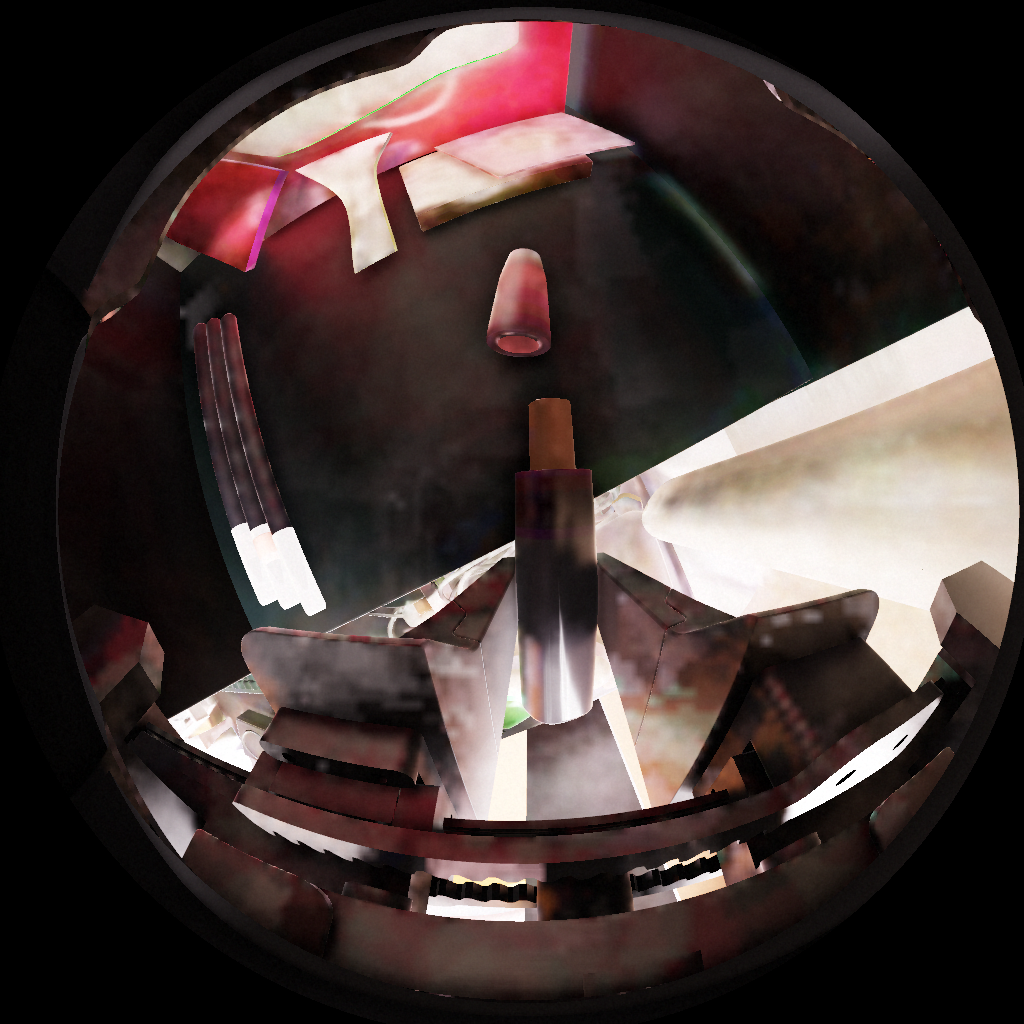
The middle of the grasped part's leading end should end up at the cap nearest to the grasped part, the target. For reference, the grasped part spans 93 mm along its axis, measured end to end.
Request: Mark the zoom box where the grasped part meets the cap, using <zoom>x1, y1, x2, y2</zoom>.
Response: <zoom>450, 270, 700, 520</zoom>
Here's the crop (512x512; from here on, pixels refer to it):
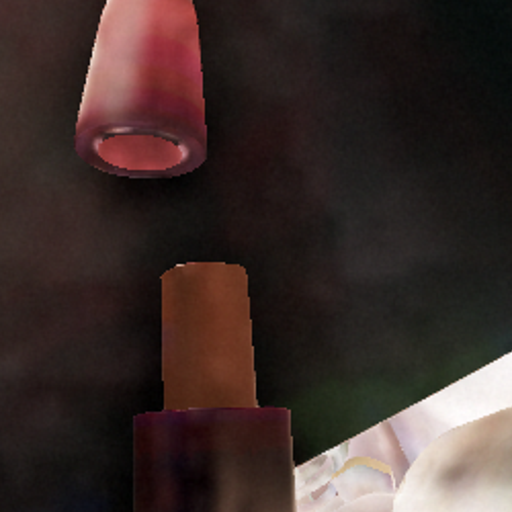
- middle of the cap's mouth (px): (139, 153)
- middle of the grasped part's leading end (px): (203, 270)
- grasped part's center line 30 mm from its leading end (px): (214, 491)
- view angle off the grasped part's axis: 77.1°
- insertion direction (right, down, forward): [0.07, -1.00, 0.01]
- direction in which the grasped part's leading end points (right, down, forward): [-0.05, -1.00, -0.07]
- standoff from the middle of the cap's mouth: 18.0 mm
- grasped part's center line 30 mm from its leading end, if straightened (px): (189, 491)
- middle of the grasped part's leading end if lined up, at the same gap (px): (130, 268)
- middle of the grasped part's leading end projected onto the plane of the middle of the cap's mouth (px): (209, 153)

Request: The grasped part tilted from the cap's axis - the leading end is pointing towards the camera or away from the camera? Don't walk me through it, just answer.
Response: towards

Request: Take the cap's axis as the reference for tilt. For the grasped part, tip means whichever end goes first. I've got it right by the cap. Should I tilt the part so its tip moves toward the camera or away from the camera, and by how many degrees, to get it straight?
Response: Tip away from the camera, 5.0°

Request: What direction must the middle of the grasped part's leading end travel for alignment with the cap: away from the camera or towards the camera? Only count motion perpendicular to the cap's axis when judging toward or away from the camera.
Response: away
